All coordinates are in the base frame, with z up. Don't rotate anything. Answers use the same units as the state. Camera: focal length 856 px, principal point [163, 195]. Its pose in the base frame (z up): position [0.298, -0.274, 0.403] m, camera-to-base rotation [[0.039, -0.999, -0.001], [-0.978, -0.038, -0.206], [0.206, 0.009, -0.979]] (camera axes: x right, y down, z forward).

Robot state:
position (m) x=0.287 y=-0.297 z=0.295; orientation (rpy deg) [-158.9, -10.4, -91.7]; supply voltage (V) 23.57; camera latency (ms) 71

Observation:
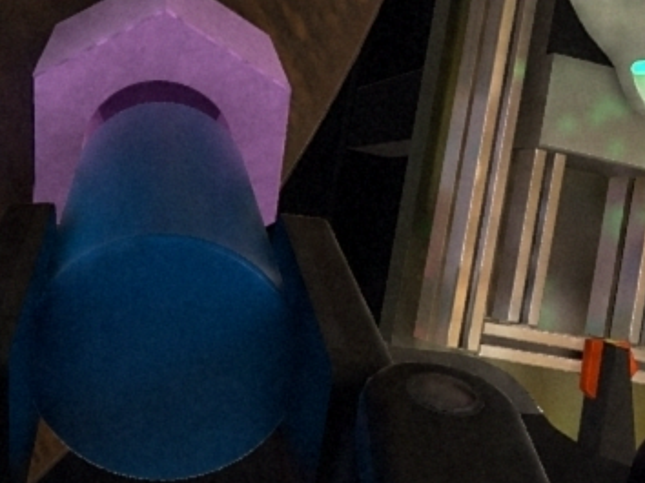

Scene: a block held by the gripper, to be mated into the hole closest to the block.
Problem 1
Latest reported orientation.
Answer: [-158.9, -10.4, -91.7]
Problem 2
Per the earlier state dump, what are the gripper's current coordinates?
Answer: x=0.287 y=-0.297 z=0.295
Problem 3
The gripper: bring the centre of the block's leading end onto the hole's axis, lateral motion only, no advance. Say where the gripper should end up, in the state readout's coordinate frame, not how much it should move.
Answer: x=0.283 y=-0.297 z=0.293
